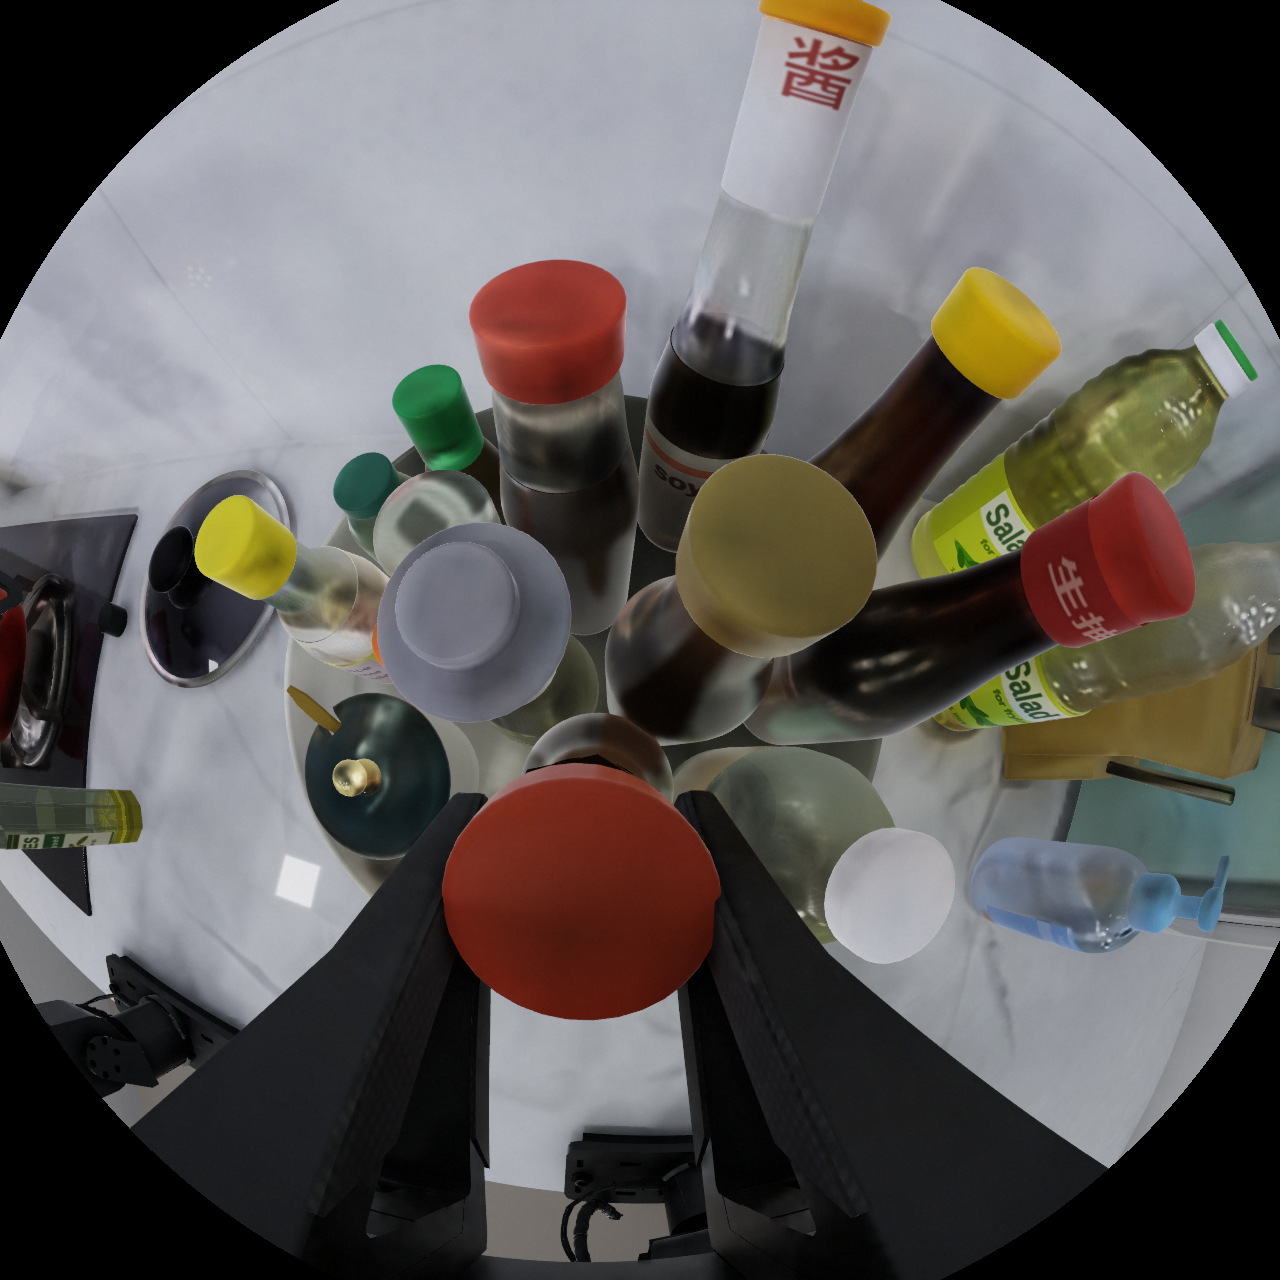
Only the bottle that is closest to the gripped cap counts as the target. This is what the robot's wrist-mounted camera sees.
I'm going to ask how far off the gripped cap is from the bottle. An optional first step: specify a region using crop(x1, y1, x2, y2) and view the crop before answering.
crop(360, 650, 770, 1060)
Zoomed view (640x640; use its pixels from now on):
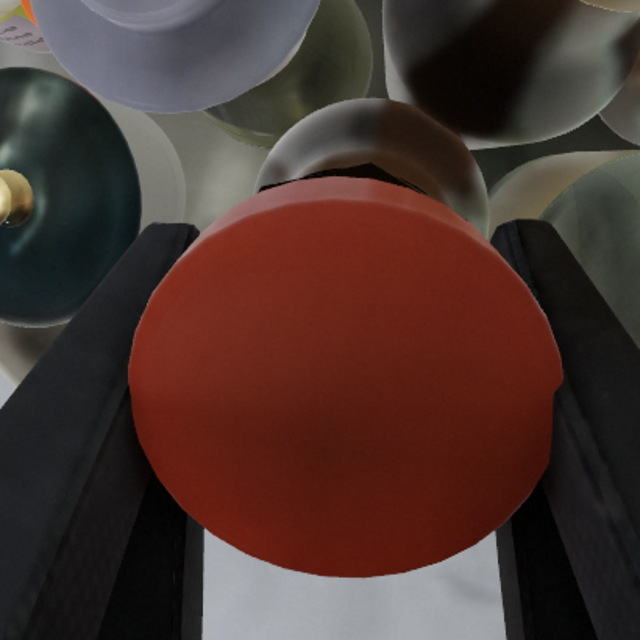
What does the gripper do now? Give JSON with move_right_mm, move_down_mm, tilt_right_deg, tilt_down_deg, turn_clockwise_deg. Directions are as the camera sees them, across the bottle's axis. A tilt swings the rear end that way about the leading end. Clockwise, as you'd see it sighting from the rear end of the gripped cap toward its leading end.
{"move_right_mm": 0.1, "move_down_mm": -3.2, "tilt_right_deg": -4, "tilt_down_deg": -7, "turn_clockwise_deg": 0}
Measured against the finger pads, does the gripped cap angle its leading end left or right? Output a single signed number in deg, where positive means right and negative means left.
-1
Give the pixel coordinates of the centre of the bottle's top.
[348, 305]
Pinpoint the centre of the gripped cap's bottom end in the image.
[346, 346]
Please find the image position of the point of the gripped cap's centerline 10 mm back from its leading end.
[347, 394]
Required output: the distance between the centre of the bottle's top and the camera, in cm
6.7 cm
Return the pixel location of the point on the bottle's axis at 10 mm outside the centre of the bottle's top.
[341, 331]
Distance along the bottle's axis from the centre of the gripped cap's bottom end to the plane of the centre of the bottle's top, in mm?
Unclear when looking along the axis: roughly 0 to 10 mm. A look from the side would settle it.
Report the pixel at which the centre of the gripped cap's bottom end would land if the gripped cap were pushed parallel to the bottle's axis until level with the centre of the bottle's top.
[347, 340]
